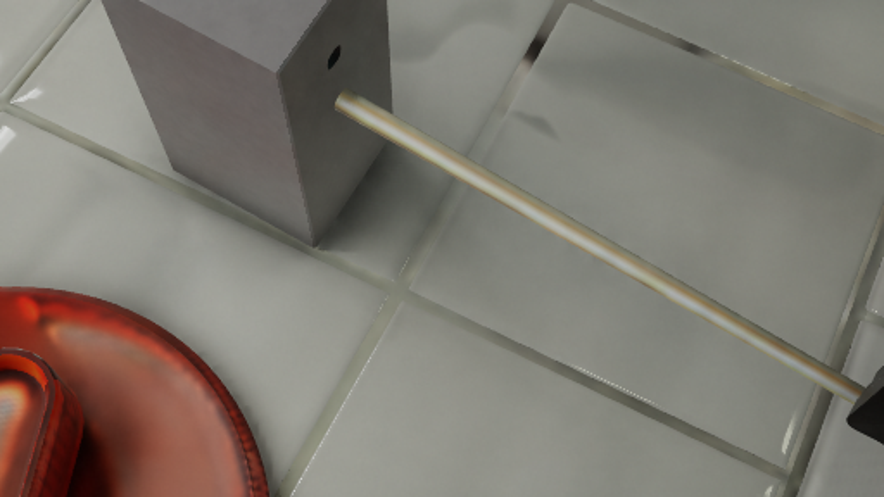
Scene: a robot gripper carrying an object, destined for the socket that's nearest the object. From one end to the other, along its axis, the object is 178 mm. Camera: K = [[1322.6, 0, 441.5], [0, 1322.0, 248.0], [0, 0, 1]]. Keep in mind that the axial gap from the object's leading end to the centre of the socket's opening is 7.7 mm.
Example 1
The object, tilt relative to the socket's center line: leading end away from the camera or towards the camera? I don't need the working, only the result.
towards
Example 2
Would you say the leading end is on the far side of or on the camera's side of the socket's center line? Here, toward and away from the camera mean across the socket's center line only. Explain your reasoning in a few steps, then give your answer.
Leading end at [340, 98], socket at [334, 57]
Gap along the axis ≈ 7.7 mm
Pushed straight in, it lands at [307, 80]
Its miss has a component of 13.7 px towards the camera
Scale that way ≈ 1.59 px/mm
Offset = 13.7 / 1.59 = 8.6 mm
So: camera's side
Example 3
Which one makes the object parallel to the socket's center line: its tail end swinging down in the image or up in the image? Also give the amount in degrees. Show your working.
Leading end at [340, 98]
50 mm back along its center line: [563, 226]
If it were straight, that would be at [566, 217]
The difference has a component of 9.1 px down in the image
At about 5.28 px/mm, that's 9.1 / 5.28 = 1.7 mm
Its tail end leans asin(1.7 / 50) = 2° that way, so its leading end points up in the image
So: up, 2 deg
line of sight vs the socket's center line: 72 deg
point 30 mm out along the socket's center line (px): [463, 124]
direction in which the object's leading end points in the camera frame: [-0.86, -0.50, 0.11]
